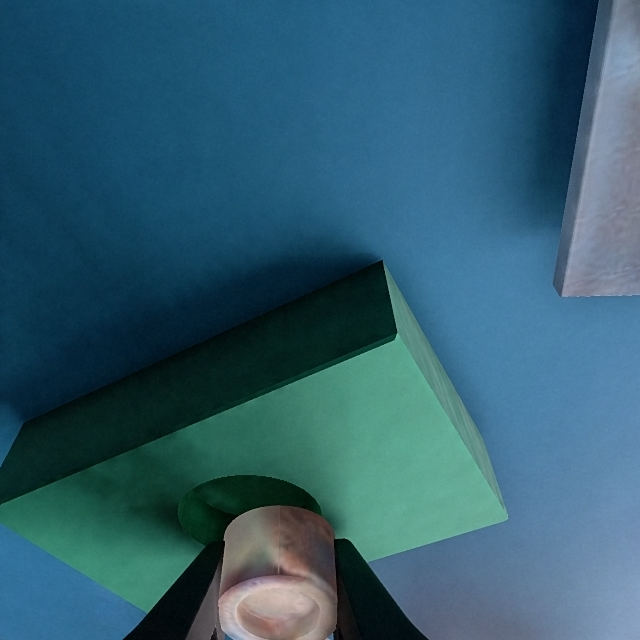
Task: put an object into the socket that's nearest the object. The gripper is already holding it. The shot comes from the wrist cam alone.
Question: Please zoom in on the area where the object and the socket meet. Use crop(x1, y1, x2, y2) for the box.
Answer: crop(40, 250, 430, 640)
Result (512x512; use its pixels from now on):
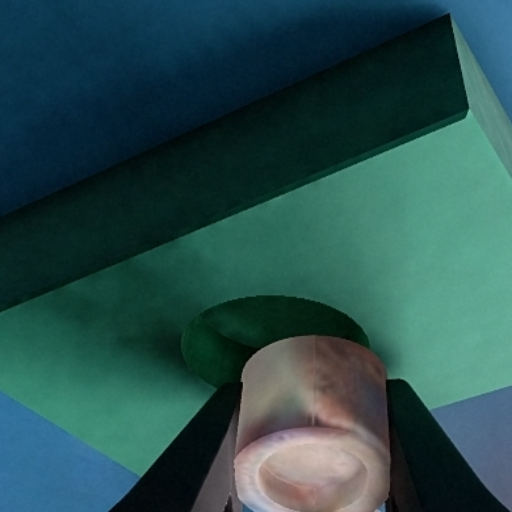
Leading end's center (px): (315, 382)
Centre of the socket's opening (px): (276, 353)
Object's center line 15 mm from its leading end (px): (311, 481)
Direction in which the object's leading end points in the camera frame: [-0.03, -0.54, 0.84]
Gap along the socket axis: 0.001 m
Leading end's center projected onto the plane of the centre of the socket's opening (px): (315, 375)

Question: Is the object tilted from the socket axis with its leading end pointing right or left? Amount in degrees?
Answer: 0°

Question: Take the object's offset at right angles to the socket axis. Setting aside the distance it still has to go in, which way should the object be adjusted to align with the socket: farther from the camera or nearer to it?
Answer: Nearer

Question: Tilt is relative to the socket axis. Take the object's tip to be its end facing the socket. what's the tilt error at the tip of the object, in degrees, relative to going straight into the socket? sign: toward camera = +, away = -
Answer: -5°

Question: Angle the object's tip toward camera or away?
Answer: toward

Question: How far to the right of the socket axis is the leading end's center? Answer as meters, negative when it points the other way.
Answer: 0.006

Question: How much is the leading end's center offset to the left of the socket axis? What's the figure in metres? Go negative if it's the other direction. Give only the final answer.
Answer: -0.006
